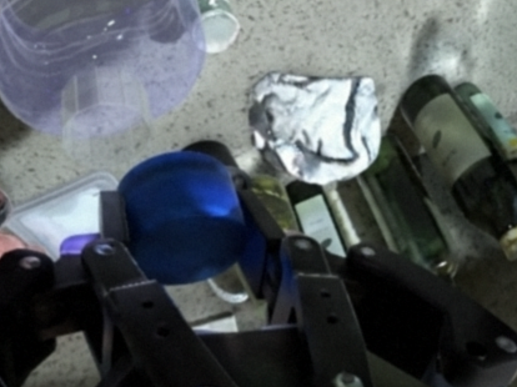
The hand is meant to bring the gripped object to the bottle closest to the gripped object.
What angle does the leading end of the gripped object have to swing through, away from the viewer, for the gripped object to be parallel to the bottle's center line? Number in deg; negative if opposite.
-1

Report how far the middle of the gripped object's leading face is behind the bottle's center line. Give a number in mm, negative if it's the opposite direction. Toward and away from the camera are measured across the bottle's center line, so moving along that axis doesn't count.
4

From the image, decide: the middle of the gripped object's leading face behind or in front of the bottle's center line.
Behind

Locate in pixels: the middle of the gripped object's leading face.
(173, 191)

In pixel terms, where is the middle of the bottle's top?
(107, 137)

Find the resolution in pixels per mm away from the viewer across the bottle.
1.9

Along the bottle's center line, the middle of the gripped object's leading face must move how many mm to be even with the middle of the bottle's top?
28 mm

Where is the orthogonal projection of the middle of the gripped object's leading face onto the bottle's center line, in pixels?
(113, 194)

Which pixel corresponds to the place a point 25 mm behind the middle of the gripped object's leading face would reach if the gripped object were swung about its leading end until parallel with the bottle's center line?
(186, 251)

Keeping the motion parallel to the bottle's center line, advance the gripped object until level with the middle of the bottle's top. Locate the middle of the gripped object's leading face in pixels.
(161, 135)
